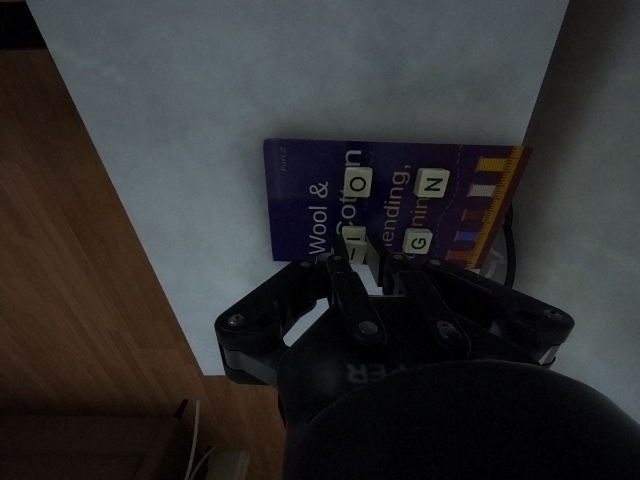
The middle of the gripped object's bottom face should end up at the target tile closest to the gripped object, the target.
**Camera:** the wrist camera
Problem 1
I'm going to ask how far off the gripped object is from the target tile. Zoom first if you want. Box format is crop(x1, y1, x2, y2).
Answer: crop(300, 190, 400, 290)
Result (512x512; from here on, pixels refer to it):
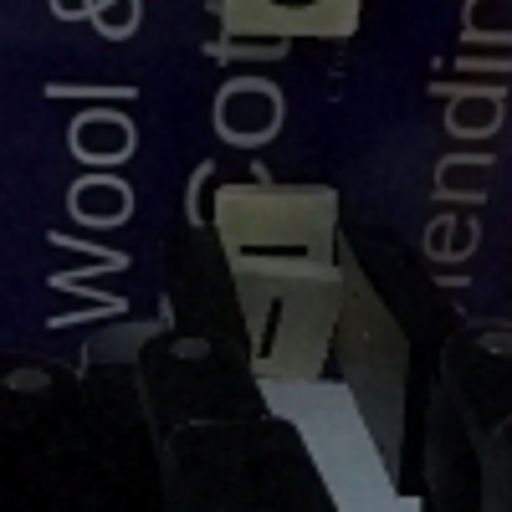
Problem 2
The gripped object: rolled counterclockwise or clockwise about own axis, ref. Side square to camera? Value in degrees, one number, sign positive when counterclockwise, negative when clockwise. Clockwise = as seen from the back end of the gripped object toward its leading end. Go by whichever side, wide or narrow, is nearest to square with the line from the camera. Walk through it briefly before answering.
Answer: Across its leading end, its midline runs from (203, 305) to (328, 317)
Square to the camera, that would run from (203, 325) to (329, 297)
So it's rolled about 22° clockwise
Answer: -22
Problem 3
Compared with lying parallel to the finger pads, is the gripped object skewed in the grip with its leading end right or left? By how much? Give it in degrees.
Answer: Unclear from this view: somewhere between 22° left and 19° right. I'd look again from closer, or from another side.
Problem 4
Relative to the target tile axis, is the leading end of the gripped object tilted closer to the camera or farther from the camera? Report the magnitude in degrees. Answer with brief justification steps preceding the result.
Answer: If it were straight, the gripped object would be seen about 31° from end-on
It's seen about 37° from end-on
Its back end leans 37 - 31 = 6° farther from the camera, so its leading end points closer to the camera
Answer: Closer, 6°
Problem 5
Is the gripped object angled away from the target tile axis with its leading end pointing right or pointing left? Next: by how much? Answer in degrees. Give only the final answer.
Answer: Left, 1°
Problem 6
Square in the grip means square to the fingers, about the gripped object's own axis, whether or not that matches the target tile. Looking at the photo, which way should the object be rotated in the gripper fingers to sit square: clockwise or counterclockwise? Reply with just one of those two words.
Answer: counterclockwise
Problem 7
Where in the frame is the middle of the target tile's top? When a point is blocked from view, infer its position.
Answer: (274, 249)
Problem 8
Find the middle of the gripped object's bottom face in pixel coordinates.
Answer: (266, 311)
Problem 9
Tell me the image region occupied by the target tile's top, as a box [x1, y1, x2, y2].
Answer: [211, 194, 340, 301]
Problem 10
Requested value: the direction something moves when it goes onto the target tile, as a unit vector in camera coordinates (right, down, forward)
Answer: [0.02, -0.47, 0.88]
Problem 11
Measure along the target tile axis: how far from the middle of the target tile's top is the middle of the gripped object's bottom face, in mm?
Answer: 16.5 mm
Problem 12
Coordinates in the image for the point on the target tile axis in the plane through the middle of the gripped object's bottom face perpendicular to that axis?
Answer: (286, 300)
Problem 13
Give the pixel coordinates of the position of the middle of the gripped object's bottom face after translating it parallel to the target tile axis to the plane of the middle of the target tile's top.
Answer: (256, 260)
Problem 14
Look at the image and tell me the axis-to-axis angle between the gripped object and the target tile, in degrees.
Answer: 6°
